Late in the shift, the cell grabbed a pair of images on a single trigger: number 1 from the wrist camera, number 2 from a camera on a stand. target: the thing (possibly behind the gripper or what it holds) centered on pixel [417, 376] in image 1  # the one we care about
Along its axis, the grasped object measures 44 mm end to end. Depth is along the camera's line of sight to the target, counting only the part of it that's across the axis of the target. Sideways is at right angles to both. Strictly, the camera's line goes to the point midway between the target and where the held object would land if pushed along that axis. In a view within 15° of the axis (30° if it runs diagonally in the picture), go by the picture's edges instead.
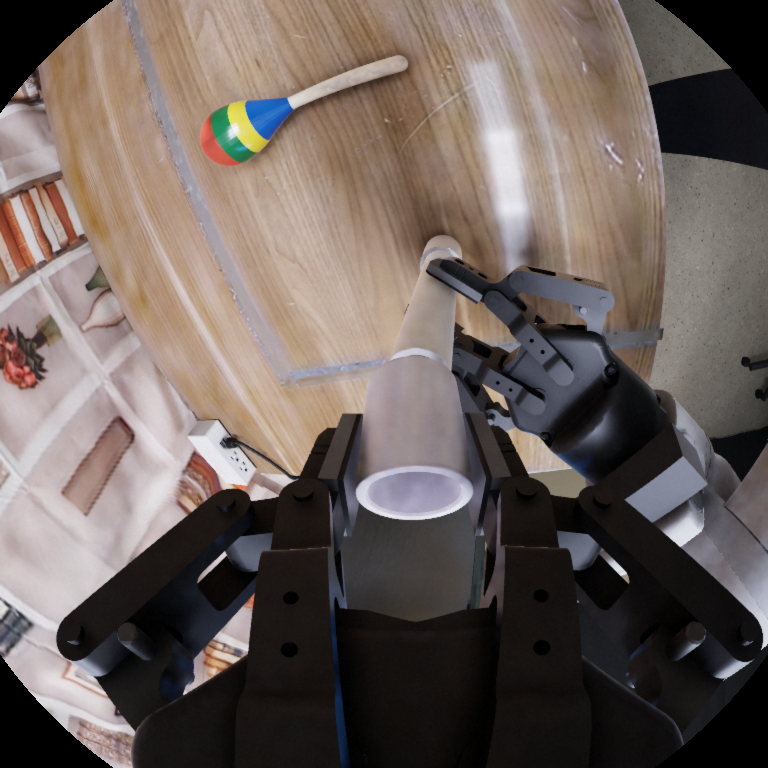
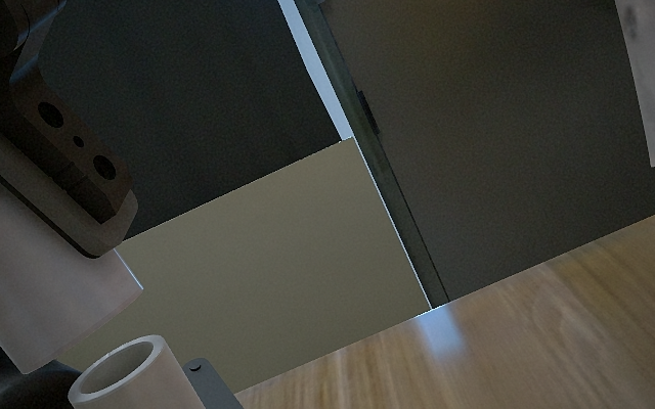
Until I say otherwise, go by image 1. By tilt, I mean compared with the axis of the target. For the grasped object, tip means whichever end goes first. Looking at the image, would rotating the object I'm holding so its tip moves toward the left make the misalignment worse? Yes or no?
Yes

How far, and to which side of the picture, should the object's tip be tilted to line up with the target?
10° to the right

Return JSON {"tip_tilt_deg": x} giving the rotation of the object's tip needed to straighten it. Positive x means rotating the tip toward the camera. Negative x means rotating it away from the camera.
{"tip_tilt_deg": -2}

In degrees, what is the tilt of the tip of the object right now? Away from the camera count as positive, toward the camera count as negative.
-2°

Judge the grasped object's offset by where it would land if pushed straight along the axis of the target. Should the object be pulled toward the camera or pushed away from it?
pushed

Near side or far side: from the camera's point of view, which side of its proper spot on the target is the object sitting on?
Near side

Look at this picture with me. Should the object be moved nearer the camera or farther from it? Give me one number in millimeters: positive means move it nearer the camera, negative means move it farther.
-3 mm

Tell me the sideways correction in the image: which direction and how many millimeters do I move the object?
Right, 1 mm

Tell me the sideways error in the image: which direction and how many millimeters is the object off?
Left, 1 mm
